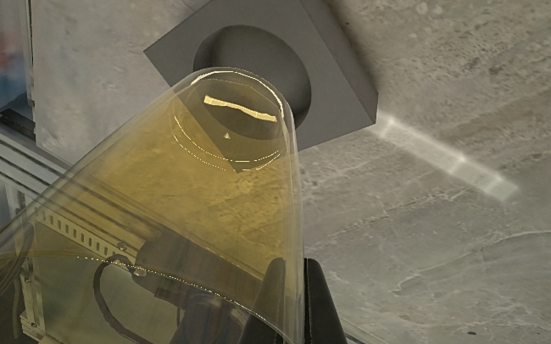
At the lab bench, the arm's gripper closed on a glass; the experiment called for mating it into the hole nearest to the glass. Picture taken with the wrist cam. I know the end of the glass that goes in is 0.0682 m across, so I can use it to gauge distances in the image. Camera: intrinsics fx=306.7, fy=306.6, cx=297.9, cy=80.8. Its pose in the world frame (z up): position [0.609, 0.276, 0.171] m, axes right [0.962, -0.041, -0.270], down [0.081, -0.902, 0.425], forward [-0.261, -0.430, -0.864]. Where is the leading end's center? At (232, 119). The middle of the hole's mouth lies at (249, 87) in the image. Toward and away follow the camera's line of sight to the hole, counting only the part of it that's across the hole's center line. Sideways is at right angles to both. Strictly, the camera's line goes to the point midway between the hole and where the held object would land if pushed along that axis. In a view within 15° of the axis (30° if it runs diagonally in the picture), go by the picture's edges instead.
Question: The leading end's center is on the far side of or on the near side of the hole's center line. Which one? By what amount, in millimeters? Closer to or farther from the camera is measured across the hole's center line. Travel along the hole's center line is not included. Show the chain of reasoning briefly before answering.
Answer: Leading end at (232, 119), hole at (249, 87)
Gap along the axis ≈ 21.8 mm
Pushed straight in, it lands at (250, 99)
Its miss has a component of 8.4 px to the far side
Scale that way ≈ 1.45 px/mm
Offset = 8.4 / 1.45 = 5.8 mm
So: 5.8 mm to the far side
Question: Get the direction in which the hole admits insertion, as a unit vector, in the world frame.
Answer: [0.00, 0.00, -1.00]
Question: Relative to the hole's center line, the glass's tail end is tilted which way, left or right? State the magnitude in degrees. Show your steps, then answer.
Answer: Leading end at (232, 119)
50 mm back along its center line: (195, 206)
If it were straight, that would be at (168, 194)
The difference has a component of 27.8 px right
At about 2.81 px/mm, that's 27.8 / 2.81 = 9.9 mm
Its tail end leans asin(9.9 / 50) = 11° that way, so its leading end points left
So: 11 degrees right
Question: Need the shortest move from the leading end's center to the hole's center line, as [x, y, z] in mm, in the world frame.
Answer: [0.4, 7.4, 0.0]
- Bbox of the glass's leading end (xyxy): [171, 65, 293, 164]
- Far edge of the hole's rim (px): (219, 122)
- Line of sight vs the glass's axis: 41 degrees
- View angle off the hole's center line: 37 degrees
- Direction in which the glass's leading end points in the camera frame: [0.08, -0.51, 0.86]
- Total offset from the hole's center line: 7.4 mm
